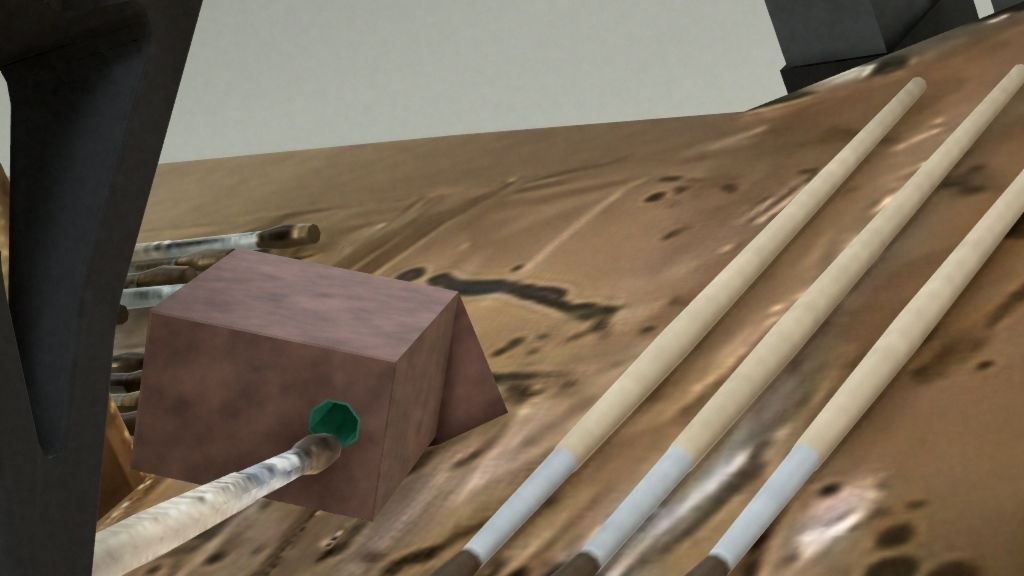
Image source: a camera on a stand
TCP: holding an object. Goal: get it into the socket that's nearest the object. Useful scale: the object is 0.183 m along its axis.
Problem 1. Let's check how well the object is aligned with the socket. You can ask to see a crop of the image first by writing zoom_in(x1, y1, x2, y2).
zoom_in(230, 356, 450, 576)
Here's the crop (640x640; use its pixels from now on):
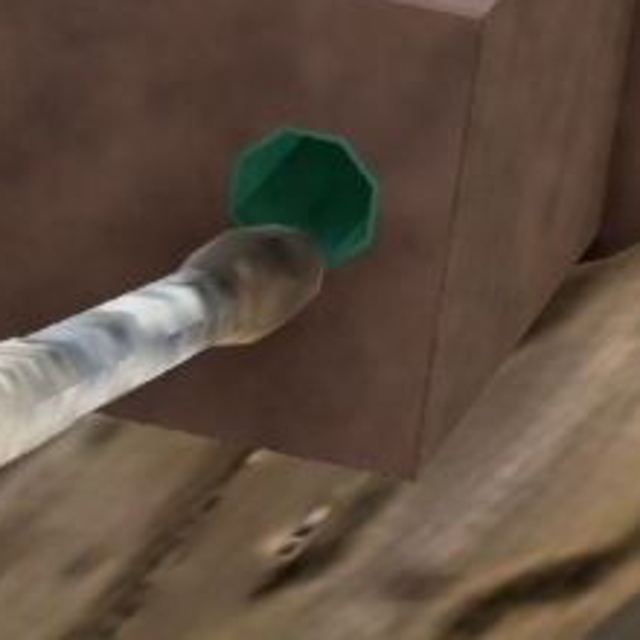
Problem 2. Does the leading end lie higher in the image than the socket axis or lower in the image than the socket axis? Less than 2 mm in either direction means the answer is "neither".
neither
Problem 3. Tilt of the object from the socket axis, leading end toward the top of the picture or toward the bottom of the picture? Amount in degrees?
Down, 9°
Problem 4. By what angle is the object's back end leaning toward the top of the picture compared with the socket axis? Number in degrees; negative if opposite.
9
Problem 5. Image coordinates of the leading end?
[283, 265]
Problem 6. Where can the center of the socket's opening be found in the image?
[303, 199]
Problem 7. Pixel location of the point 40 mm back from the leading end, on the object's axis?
[53, 378]
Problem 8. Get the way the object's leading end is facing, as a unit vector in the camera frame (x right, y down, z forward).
[0.17, -0.06, 0.98]
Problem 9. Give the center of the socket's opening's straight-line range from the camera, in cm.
34.9 cm
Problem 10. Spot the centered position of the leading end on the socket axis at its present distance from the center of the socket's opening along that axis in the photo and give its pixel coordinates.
[254, 254]
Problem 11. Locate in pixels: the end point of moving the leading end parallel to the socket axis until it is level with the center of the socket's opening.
[331, 210]
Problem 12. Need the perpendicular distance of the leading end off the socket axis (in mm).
1.6 mm
